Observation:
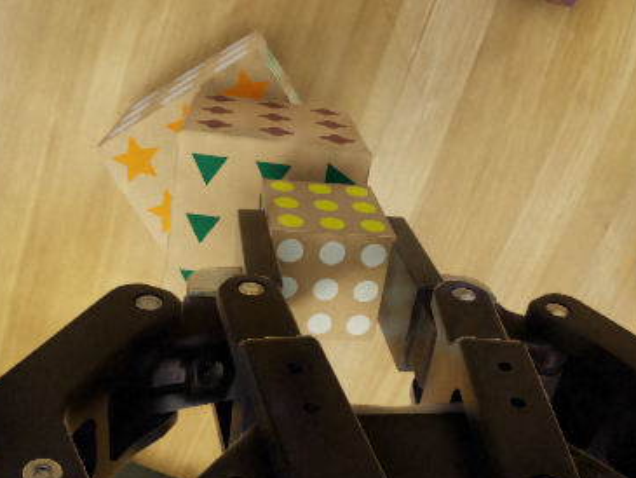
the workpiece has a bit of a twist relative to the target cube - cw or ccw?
ccw
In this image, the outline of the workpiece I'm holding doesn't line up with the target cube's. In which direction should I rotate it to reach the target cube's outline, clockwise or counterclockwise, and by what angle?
Clockwise, 1.8°.
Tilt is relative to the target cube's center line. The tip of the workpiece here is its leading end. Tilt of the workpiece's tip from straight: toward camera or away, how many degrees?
Toward, 5.5°
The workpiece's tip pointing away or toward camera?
toward
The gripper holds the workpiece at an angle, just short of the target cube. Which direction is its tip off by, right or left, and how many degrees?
Left, 3.3 degrees
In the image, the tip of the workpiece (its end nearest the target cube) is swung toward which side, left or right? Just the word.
left
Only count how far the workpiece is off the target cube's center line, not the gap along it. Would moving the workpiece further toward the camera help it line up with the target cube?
No
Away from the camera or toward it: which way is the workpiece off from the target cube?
toward
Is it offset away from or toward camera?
Toward
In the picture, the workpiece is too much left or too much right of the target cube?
Too much right
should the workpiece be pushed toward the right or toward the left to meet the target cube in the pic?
toward the left
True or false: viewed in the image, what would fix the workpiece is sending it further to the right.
False
